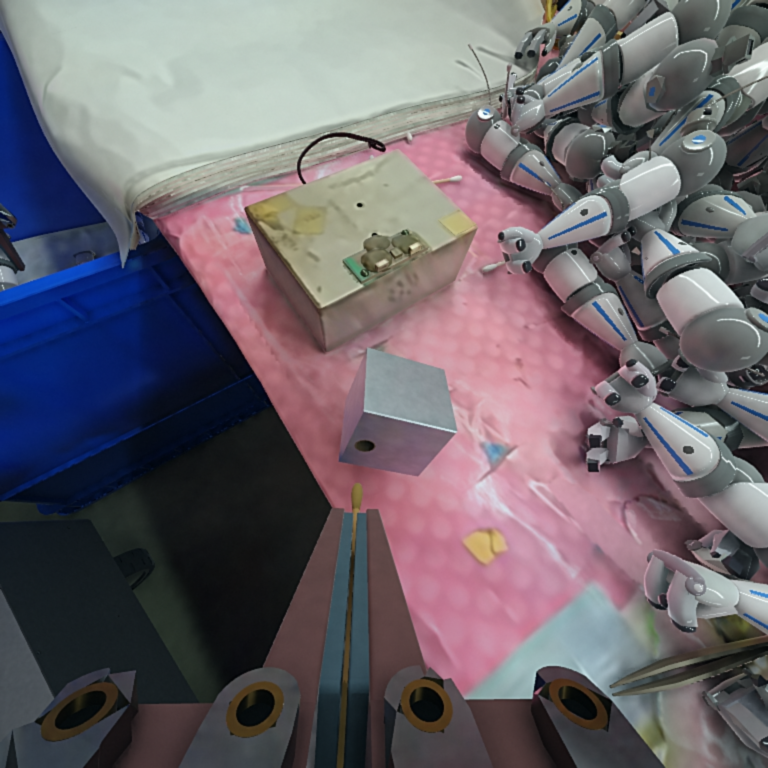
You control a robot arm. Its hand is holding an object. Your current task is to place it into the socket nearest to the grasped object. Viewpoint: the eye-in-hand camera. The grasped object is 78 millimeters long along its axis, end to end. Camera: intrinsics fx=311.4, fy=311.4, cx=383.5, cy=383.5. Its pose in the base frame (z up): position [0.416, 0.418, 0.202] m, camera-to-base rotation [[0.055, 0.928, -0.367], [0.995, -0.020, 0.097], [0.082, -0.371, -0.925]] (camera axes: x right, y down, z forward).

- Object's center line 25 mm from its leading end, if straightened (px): [353, 546]

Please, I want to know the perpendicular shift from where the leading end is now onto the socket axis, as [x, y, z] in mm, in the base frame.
[-2.1, 2.5, 5.2]
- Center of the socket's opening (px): [365, 446]

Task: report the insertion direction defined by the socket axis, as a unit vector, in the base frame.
[-0.91, 0.08, -0.40]

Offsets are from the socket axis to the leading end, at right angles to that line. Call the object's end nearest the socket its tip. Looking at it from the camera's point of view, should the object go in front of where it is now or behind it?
front
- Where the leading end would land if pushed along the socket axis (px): [359, 452]

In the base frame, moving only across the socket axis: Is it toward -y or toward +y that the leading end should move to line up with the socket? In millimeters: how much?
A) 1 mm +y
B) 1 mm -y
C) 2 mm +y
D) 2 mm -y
C
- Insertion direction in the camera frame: [0.00, -0.70, 0.71]
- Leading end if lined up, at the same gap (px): [363, 477]
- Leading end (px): [357, 484]
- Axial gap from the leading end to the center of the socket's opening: 16 mm

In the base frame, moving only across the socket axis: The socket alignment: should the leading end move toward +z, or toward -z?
+z

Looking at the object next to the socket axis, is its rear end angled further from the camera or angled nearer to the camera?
Nearer

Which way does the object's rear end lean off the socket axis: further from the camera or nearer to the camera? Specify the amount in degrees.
16° nearer
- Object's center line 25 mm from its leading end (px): [354, 537]
